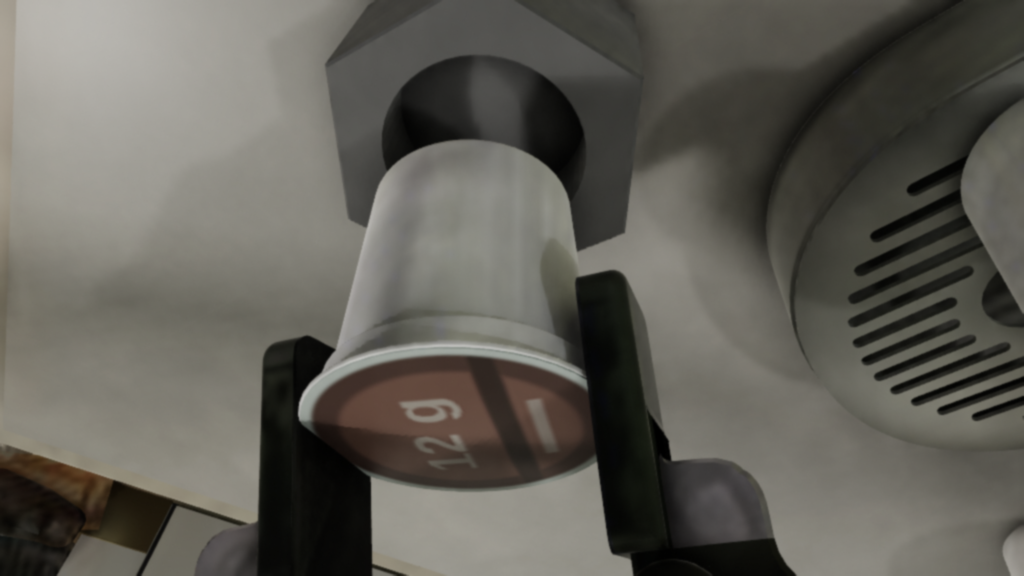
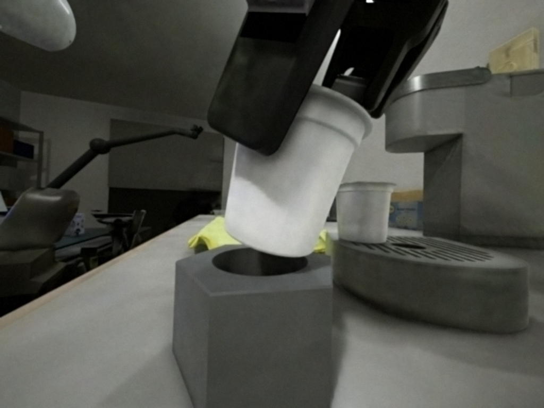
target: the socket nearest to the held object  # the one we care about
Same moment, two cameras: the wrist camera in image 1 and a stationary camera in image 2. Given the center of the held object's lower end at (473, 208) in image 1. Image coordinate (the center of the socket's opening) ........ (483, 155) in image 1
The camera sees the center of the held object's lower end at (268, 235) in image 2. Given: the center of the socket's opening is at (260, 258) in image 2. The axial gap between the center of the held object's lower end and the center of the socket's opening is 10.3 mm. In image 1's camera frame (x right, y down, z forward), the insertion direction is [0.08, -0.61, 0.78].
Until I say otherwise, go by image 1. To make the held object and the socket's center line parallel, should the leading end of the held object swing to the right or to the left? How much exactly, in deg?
7° right
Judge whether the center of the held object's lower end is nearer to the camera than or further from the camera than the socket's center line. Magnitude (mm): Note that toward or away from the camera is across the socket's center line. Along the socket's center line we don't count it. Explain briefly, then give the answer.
Image 1: leading end at (473, 208), socket at (483, 155)
Image 2: leading end at (268, 235), socket at (260, 258)
Let g be the gap along the axis, d the offset away from image 1's camera, and s the offset to the right in image 1
s ≈ 0.4 mm
In image 1 it looks 10.1 mm out along the axis: 0.48 g + 0.88 d = 10.1
In image 2 it looks 8.5 mm out along the axis: 0.96 g - 0.25 d + 0.12 s = 8.5
Solving: g = 10.3 mm, d = 5.8 mm
Answer: 5.8 mm further
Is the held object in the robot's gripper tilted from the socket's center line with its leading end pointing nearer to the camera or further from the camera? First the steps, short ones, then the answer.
Leading end at (473, 208)
30 mm back along its center line: (466, 344)
If it were straight, that would be at (449, 311)
The difference has a component of 33.8 px further from the camera
At about 4.67 px/mm, that's 33.8 / 4.67 = 7.2 mm
Its back end leans asin(7.2 / 30) = 14° that way, so its leading end points nearer to the camera
Answer: nearer
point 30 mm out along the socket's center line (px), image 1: (462, 243)
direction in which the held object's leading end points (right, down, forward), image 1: [0.01, -0.80, 0.60]
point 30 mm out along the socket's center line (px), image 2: (262, 187)
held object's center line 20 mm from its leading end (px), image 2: (282, 187)
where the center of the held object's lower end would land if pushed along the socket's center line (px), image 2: (268, 261)
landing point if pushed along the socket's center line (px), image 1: (479, 181)
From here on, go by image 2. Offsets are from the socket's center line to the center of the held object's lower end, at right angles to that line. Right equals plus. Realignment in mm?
-3.0 mm
